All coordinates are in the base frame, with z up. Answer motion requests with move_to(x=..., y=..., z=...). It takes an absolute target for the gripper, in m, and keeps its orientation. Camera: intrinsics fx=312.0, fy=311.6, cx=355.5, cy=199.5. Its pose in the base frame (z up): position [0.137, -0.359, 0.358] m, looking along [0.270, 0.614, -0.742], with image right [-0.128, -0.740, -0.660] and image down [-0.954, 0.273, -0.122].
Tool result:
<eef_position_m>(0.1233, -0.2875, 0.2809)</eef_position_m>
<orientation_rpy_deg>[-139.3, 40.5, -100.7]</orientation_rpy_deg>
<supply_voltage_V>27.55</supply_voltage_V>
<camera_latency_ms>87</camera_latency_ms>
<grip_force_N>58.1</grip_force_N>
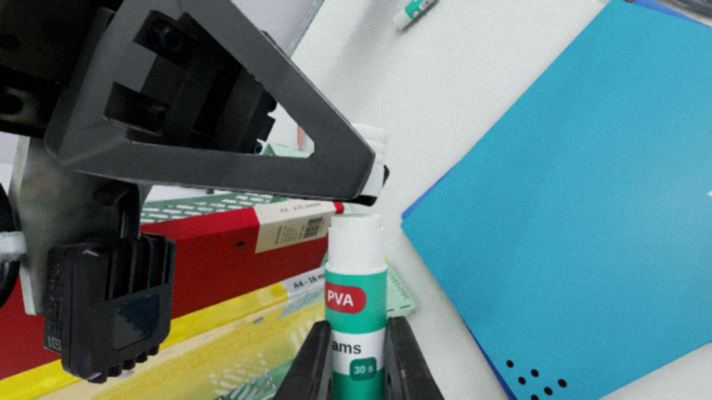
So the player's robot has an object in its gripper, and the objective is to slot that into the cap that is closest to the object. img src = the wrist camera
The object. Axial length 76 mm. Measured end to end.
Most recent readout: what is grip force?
58.1 N
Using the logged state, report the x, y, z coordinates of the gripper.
(0.1233, -0.2875, 0.2809)
